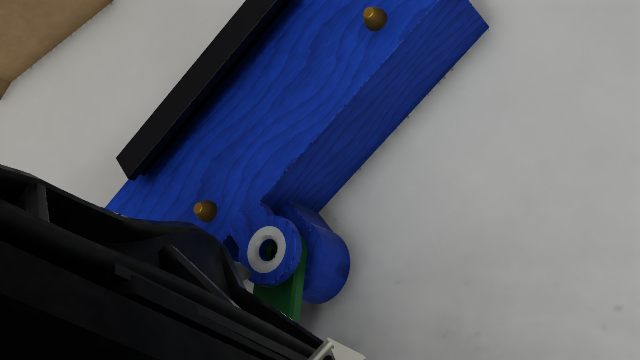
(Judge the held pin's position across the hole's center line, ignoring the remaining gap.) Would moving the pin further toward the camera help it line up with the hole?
Yes
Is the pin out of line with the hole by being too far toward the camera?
No
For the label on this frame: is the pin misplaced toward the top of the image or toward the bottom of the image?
Bottom
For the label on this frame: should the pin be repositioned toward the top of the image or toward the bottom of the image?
Top
